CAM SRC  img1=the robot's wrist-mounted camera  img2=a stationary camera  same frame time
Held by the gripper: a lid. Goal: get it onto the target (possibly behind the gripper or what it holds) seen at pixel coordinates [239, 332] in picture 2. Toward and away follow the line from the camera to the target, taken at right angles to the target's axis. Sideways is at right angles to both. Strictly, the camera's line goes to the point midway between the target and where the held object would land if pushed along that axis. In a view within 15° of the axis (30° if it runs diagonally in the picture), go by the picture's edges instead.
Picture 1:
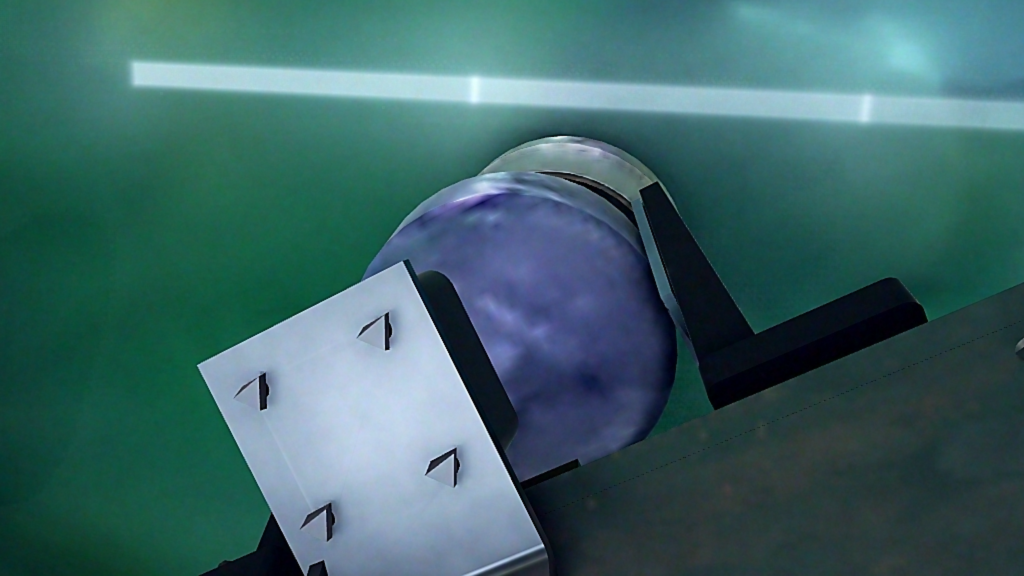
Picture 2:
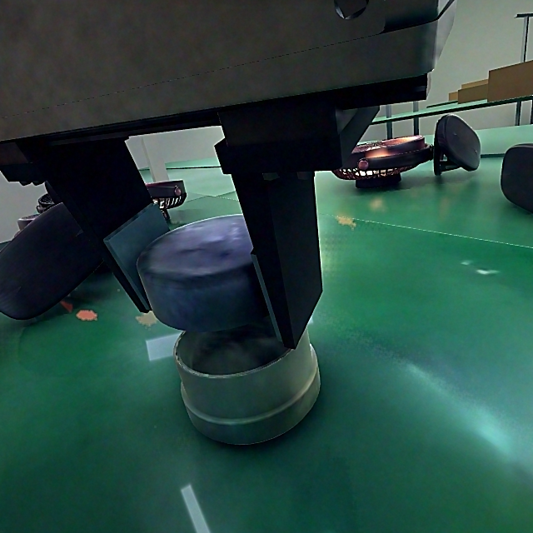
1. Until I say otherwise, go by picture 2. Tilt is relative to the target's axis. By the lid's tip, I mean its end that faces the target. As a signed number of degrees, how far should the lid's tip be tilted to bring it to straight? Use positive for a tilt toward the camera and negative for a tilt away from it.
+5.7°

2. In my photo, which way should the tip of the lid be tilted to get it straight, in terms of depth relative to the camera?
Toward the camera

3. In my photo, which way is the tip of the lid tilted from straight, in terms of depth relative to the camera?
Away from the camera

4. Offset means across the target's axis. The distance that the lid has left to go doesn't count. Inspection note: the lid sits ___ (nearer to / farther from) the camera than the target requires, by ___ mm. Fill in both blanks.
Farther from, 4.0 mm

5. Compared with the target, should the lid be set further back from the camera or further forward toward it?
Further forward

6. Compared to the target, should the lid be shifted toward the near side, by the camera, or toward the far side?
Toward the near side, 4.0 mm.
